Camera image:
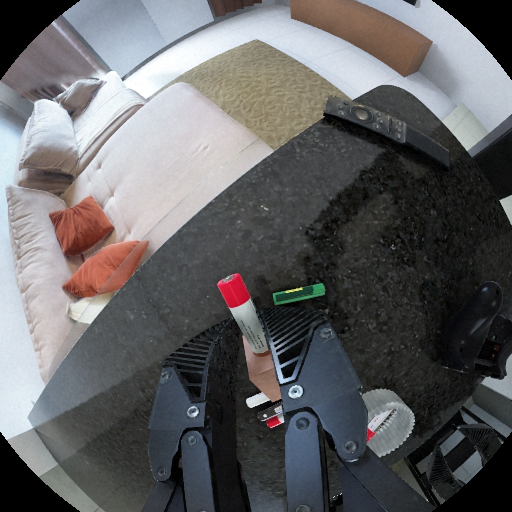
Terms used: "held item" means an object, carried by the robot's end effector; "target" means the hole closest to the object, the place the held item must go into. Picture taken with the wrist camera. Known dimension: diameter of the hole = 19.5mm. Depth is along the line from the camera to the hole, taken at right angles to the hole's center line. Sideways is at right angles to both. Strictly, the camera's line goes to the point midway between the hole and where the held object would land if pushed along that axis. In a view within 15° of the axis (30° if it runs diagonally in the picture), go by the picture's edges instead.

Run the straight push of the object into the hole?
No. Swing the object's back end 6 degrees left and 8 degrees closer to the camera, pivoting on its leading end. Shift the object 1.9 mm right. Then push it straight in.
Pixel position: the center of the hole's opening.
[265, 344]
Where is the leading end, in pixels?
[262, 346]
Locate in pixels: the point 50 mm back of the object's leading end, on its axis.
[227, 277]
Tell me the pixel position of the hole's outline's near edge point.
[271, 353]
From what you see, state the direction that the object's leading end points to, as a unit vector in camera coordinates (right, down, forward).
[0.40, 0.90, 0.18]
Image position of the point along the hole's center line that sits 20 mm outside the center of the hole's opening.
[251, 324]
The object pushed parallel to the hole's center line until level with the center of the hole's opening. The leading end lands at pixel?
[263, 347]
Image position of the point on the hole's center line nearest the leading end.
[264, 343]
